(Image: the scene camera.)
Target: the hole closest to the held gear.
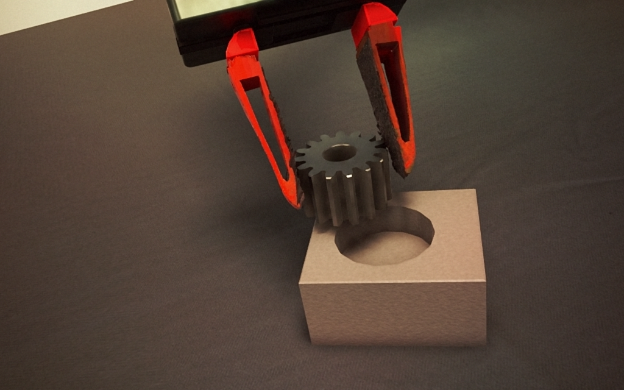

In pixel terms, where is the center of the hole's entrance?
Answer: (383, 233)
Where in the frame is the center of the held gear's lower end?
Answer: (346, 200)
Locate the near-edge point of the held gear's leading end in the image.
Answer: (348, 226)
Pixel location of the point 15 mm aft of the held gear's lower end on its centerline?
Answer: (342, 172)
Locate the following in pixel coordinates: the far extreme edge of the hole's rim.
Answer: (379, 206)
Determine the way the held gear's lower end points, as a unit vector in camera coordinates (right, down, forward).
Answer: [0.15, 0.83, 0.53]
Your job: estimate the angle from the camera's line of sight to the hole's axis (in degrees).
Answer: 53
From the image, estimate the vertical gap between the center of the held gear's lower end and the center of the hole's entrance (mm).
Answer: 6
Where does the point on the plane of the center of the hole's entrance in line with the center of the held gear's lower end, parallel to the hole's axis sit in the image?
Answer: (348, 211)
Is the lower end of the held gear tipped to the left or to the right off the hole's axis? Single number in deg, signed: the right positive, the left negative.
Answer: 0
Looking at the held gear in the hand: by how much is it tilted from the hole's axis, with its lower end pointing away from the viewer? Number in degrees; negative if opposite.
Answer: 0
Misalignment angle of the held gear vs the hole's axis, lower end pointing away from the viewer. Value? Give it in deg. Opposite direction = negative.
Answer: 0
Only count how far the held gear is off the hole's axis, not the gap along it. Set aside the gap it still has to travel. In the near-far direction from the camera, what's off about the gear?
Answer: It's too far from the camera.
